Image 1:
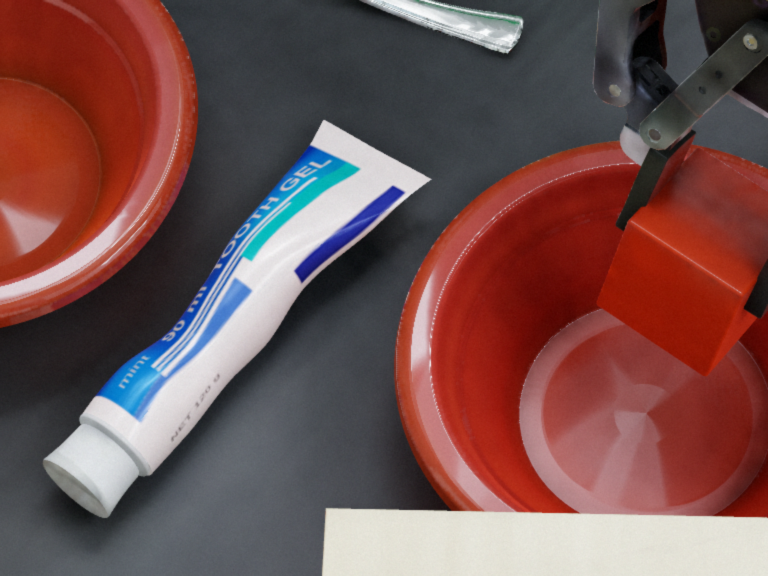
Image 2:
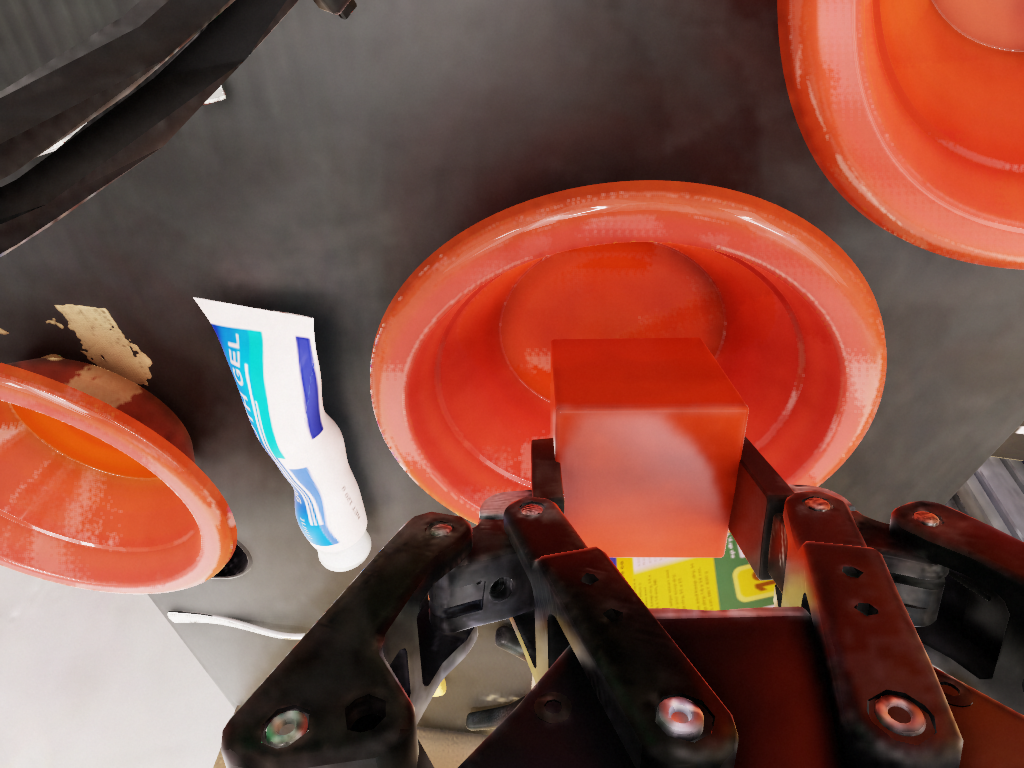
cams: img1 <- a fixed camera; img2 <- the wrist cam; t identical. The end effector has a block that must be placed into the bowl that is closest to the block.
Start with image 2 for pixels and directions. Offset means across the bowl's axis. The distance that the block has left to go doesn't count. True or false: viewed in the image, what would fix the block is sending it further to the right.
False
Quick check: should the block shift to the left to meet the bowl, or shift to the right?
It should shift to the left.
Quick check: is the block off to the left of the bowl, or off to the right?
It's off to the right.
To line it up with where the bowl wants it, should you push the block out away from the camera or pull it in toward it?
Push out
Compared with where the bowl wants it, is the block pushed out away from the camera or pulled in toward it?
Pulled in
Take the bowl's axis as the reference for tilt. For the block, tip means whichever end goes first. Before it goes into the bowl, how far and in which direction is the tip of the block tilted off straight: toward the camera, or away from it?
16° away from the camera
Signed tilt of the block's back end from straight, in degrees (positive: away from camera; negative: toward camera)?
-16°
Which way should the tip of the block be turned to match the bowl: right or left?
Right
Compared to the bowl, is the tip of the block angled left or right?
Left.
